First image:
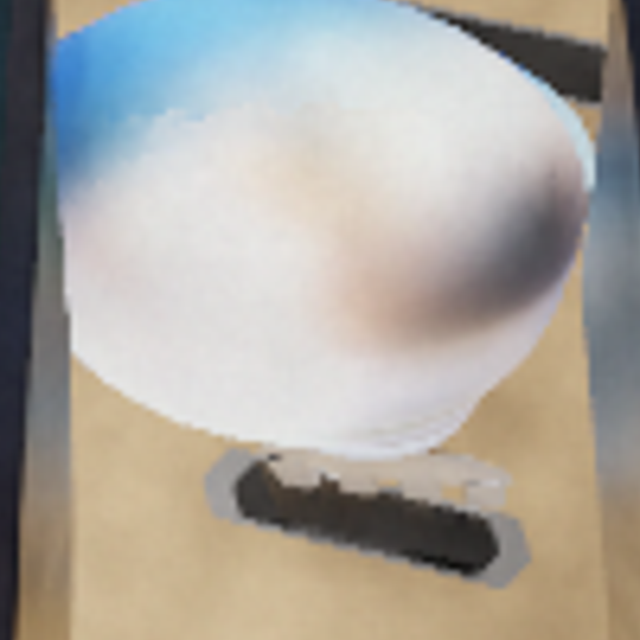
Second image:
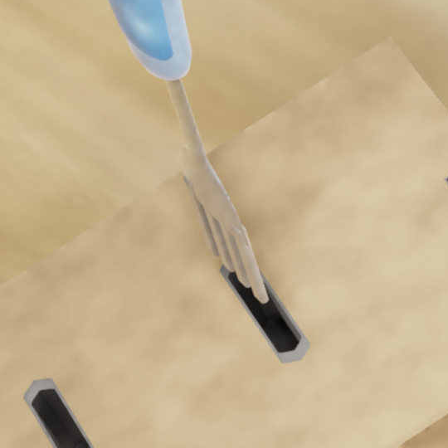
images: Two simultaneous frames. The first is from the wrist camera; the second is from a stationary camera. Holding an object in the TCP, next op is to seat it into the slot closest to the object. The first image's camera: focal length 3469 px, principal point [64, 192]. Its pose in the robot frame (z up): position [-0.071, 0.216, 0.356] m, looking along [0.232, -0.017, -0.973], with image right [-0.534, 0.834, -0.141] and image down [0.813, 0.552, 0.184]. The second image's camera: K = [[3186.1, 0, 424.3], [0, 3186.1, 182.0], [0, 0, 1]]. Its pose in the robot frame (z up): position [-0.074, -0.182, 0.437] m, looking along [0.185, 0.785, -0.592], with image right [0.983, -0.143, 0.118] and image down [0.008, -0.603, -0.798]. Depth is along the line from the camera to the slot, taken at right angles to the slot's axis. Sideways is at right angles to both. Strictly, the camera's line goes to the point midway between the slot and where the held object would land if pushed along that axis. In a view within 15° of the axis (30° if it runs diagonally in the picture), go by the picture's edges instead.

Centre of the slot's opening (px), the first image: [365, 517]
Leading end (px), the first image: [391, 487]
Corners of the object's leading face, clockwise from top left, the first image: [281, 464], [505, 490], [503, 510], [279, 485]
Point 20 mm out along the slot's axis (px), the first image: [346, 455]
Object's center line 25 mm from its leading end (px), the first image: [381, 453]
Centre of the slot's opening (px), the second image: [264, 306]
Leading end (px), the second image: [238, 275]
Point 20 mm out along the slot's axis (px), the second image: [230, 248]
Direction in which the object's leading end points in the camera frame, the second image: [0.17, 0.64, 0.75]
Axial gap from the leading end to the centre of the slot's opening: 8.7 mm
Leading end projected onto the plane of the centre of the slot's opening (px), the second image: [253, 300]
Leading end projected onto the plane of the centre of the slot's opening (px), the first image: [398, 513]

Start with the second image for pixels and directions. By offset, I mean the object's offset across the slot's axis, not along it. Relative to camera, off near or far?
Far

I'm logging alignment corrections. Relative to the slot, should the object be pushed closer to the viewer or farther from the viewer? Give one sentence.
It should be pushed closer to the viewer.

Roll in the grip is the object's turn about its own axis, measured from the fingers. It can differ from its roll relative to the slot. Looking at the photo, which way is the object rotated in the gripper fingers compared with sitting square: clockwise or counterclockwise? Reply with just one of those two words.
clockwise

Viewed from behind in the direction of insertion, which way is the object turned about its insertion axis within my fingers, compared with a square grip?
Clockwise

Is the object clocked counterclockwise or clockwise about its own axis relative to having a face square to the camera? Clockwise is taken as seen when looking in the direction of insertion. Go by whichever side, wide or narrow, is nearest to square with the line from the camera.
Counterclockwise

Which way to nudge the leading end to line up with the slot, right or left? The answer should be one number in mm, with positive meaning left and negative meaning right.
-1.1

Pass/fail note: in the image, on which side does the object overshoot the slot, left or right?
Left

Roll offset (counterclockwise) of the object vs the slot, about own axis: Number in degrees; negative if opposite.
7.9

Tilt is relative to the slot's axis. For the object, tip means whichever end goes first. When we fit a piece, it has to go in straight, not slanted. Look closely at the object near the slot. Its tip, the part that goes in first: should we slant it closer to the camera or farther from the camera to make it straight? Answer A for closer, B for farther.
B

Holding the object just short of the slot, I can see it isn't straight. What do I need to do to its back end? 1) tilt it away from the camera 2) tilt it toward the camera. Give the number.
2

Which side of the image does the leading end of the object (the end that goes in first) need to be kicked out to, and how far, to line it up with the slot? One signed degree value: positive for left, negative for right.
-7.4°

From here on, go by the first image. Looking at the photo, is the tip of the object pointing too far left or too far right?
It's pointing too far left.

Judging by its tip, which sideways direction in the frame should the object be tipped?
Right

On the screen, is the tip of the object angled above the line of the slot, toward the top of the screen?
Yes

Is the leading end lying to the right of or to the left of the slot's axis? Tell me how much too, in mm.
2.7 mm right

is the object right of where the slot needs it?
yes
